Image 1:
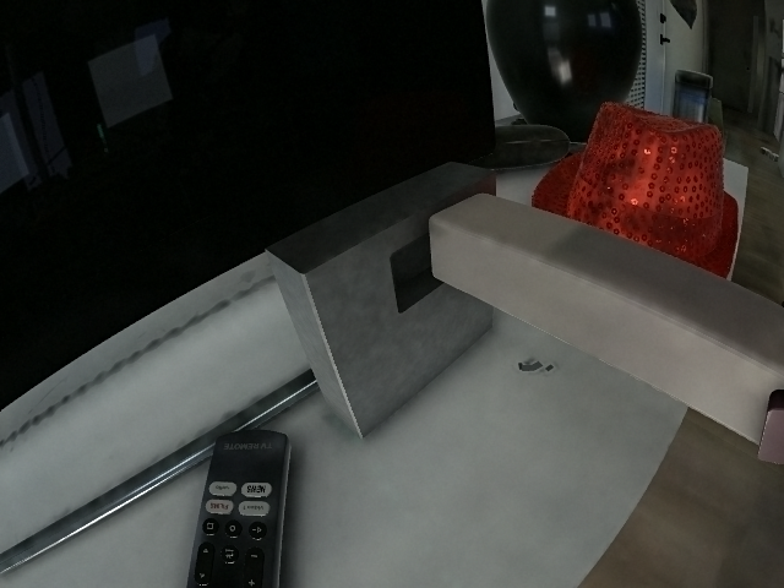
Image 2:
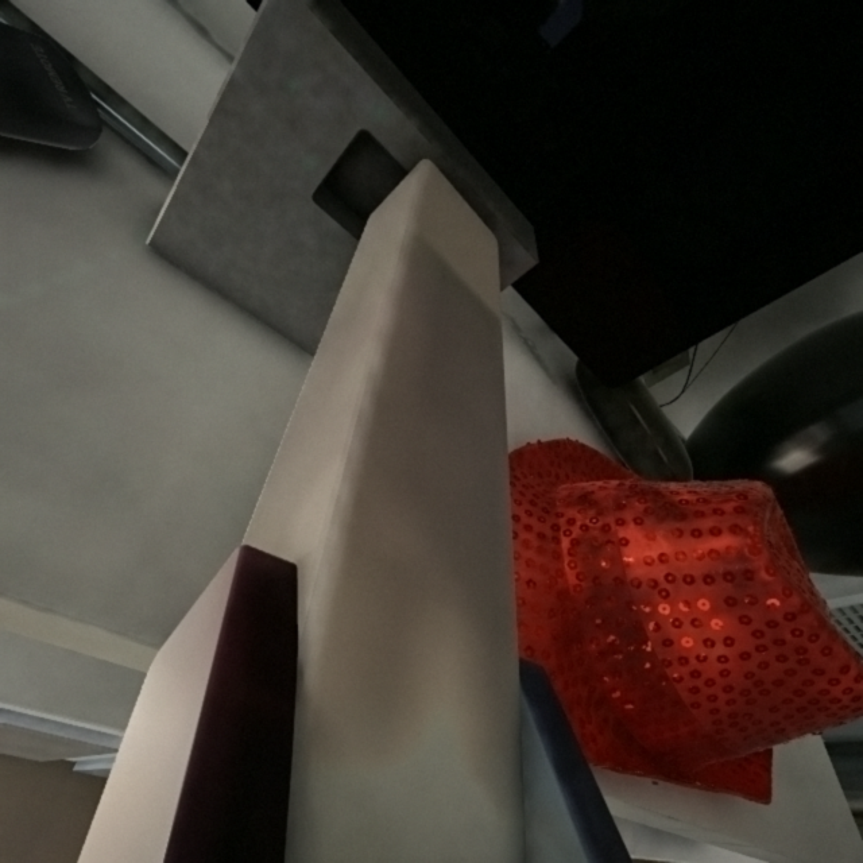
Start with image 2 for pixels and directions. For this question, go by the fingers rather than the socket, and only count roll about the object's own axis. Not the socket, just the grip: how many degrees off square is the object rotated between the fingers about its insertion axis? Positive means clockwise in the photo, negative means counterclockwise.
6°
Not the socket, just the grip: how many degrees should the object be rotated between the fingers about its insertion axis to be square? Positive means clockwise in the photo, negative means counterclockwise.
-6°
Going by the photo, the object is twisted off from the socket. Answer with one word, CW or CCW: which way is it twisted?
CW
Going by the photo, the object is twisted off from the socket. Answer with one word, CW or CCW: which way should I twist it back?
CCW
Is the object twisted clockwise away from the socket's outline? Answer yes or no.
Yes
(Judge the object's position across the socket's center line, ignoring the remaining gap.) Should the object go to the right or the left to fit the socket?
It should go to the left.
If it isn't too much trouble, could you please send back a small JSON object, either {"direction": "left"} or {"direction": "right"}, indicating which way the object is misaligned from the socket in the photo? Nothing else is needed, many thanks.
{"direction": "right"}
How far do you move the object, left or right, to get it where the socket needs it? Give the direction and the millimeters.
17.6 mm left
